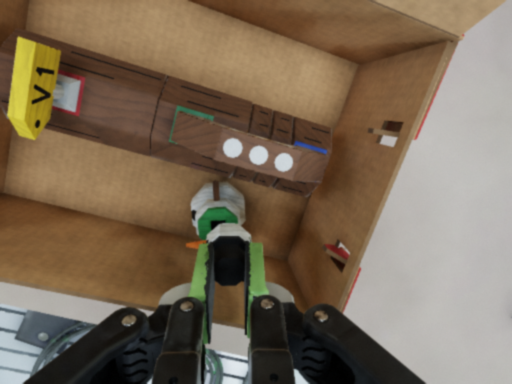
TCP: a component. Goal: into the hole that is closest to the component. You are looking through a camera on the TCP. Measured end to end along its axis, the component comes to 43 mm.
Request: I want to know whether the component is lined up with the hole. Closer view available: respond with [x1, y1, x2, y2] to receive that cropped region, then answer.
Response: [170, 190, 270, 290]
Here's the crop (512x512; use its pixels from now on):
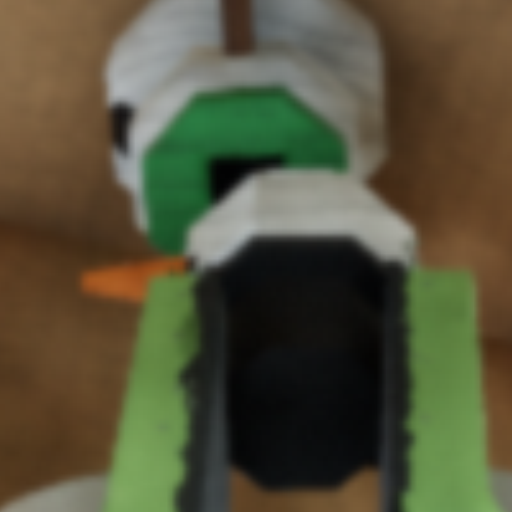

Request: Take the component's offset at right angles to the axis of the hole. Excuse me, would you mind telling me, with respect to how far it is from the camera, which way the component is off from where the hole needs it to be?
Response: Too near the camera

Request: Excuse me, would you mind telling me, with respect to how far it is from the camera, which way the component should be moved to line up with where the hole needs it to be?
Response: Farther from the camera

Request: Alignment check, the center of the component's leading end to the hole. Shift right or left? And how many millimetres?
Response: 6.3 mm left

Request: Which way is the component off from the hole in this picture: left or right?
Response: right

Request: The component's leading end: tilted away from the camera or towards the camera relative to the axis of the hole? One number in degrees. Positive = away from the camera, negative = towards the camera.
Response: -9

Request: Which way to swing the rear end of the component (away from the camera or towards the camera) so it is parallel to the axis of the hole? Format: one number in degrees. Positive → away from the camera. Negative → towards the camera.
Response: -9

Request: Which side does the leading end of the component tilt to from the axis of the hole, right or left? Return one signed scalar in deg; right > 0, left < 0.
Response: 1

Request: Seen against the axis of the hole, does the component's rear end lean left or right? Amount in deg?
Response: 1 degree left

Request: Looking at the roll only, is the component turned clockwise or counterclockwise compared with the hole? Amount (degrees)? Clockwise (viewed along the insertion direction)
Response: 5 degrees clockwise
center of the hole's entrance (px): (247,195)
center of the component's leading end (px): (299,187)
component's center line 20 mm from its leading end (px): (300,283)
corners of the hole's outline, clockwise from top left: (201,159), (286,152), (292,230), (208,237)
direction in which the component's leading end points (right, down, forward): [-0.08, -0.42, 0.91]
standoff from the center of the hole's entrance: 6.5 mm
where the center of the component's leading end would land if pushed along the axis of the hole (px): (298,168)
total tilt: 10 degrees
